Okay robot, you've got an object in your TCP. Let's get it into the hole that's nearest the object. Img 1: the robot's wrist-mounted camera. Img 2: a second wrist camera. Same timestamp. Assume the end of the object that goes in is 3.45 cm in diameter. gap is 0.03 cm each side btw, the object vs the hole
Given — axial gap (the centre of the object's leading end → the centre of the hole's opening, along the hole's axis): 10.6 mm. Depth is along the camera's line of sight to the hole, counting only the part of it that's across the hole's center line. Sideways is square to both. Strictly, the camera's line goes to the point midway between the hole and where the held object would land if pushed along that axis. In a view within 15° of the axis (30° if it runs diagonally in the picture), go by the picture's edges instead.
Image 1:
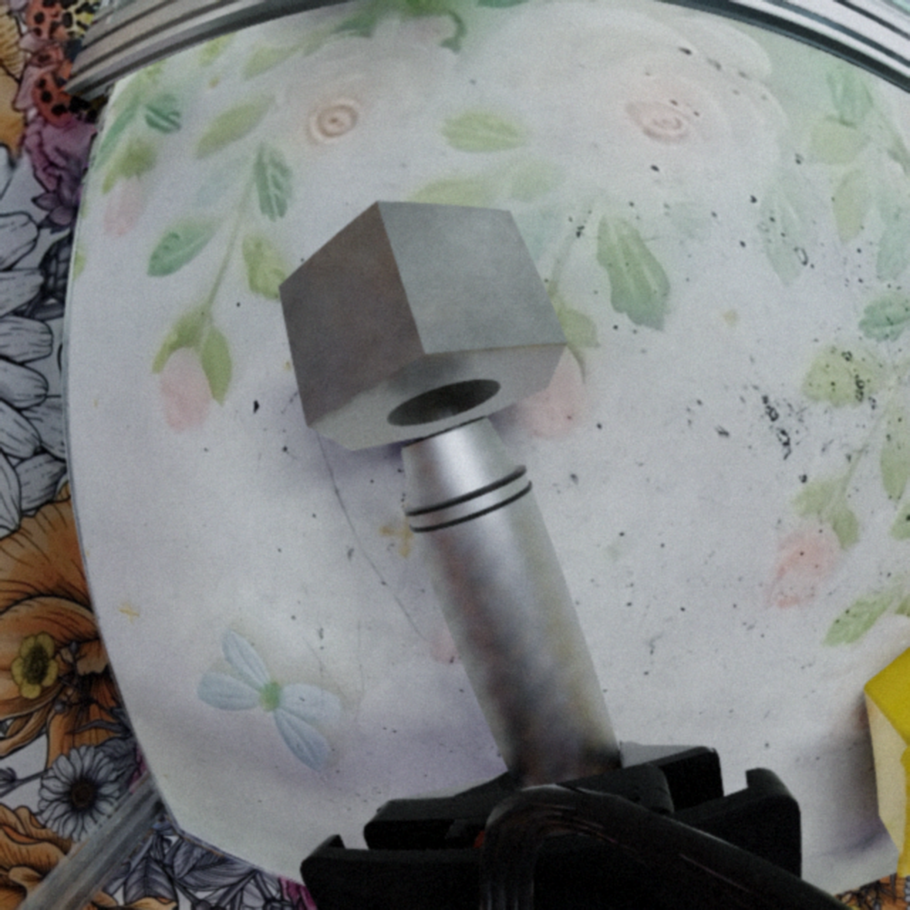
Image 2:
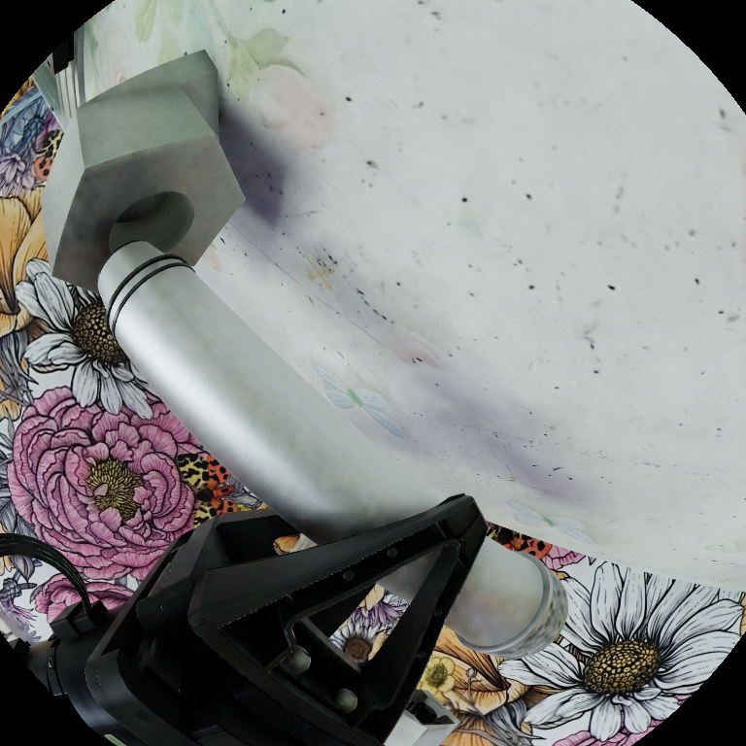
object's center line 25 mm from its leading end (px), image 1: [475, 518]
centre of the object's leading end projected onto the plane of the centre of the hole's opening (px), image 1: [431, 393]
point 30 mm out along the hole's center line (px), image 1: [474, 500]
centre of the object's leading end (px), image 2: [125, 268]
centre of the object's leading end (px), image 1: [443, 430]
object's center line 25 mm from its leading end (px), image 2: [162, 315]
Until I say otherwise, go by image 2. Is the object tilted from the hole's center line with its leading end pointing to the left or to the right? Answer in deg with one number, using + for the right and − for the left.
-12
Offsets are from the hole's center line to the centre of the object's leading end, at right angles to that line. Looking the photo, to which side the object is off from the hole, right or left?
Left
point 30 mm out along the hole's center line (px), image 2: [181, 289]
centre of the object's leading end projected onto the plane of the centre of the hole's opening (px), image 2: [117, 248]
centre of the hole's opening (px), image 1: [444, 404]
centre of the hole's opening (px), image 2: [152, 229]
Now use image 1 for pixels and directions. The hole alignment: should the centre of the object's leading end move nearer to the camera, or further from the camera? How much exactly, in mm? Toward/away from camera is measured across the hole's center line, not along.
14.5 mm further
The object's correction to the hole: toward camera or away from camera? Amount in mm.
Away from camera, 14.5 mm.
